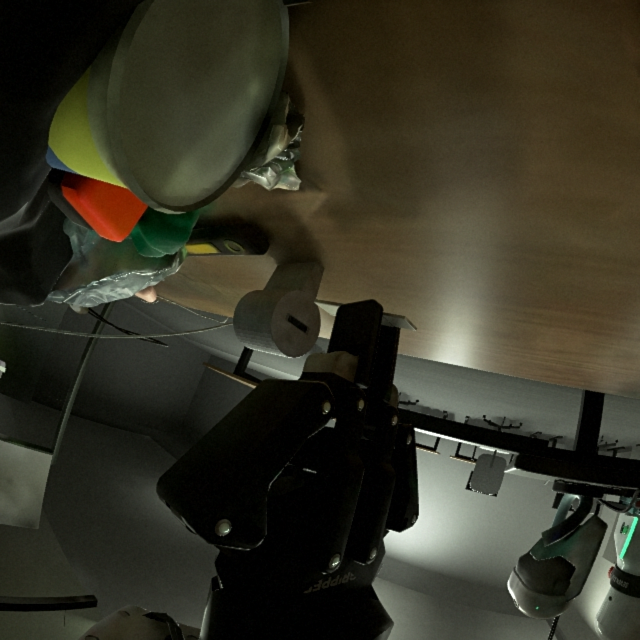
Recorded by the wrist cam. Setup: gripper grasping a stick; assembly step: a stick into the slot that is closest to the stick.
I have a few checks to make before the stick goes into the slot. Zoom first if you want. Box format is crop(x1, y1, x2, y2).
crop(210, 210, 400, 400)
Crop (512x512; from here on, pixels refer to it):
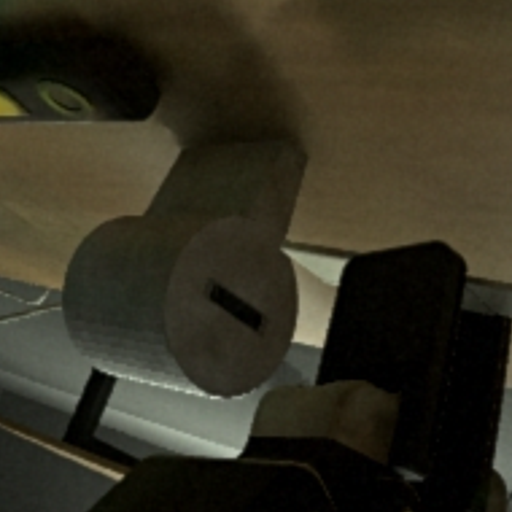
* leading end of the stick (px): (304, 261)
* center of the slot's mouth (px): (236, 307)
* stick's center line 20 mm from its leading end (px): (377, 275)
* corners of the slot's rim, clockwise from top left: (215, 282), (263, 315), (257, 331), (208, 299)
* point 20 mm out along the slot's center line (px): (302, 314)
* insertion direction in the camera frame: [-0.73, -0.06, 0.68]
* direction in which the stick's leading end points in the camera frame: [-0.65, -0.16, 0.75]
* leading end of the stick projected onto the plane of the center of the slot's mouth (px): (219, 257)
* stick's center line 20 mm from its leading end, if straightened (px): (385, 265)
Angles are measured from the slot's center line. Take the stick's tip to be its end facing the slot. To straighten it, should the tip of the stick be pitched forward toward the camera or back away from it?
The tip should be pitched forward toward the camera.
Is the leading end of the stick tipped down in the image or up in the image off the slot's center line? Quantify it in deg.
6° up
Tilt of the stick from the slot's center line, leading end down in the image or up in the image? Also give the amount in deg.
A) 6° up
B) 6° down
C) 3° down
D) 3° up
A
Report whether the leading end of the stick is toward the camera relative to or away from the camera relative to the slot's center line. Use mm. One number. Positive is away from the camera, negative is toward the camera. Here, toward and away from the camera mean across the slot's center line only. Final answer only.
-6
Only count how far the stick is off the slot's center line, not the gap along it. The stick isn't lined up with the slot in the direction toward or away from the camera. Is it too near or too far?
Too near
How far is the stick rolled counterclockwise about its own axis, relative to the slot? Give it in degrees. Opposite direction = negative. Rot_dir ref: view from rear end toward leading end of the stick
+1
